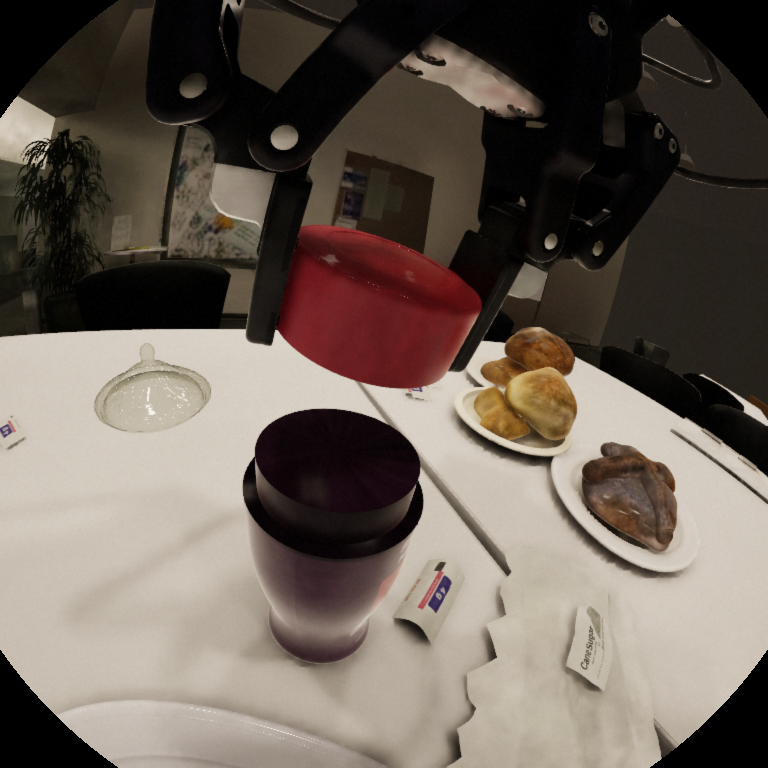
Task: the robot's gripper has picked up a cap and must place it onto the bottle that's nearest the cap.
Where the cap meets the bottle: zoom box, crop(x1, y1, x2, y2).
crop(140, 200, 570, 630)
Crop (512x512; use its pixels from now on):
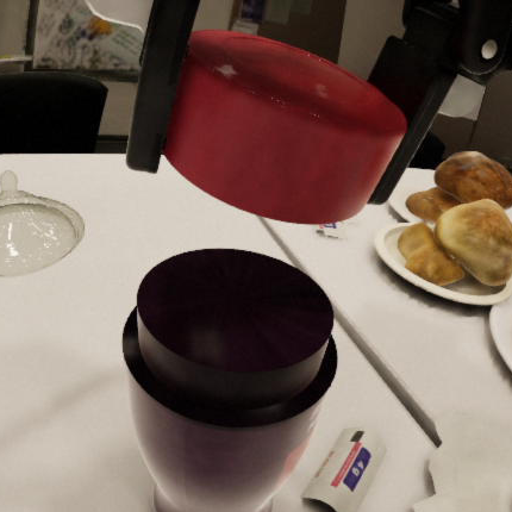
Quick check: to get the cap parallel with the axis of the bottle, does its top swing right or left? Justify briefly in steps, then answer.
Bottom at (266, 151)
20 mm back along its center line: (298, 69)
If it were straight, that would be at (282, 62)
The difference has a component of 16.6 px right
At about 4.85 px/mm, that's 16.6 / 4.85 = 3.4 mm
Its top leans asin(3.4 / 20) = 10° that way, so its bottom points left
Answer: left
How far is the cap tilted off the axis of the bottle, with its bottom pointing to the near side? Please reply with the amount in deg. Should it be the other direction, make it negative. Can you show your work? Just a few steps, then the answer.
If it were straight, the cap would be seen about 76° from end-on
It's seen about 64° from end-on
Its top leans 76 - 64 = 12° to the near side, so its bottom points to the far side
Answer: -12
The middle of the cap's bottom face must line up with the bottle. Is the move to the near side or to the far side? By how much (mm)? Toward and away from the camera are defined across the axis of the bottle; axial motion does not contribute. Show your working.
Bottom at (266, 151), bottle at (236, 298)
Gap along the axis ≈ 27.6 mm
Pushed straight on, it lands at (248, 257)
Its miss has a component of 41.7 px to the far side
Scale that way ≈ 2.37 px/mm
Offset = 41.7 / 2.37 = 17.6 mm
Answer: 17.6 mm to the near side
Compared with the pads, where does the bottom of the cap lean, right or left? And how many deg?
1° left
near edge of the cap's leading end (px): (251, 215)
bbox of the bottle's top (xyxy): [135, 247, 334, 372]
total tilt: 16°
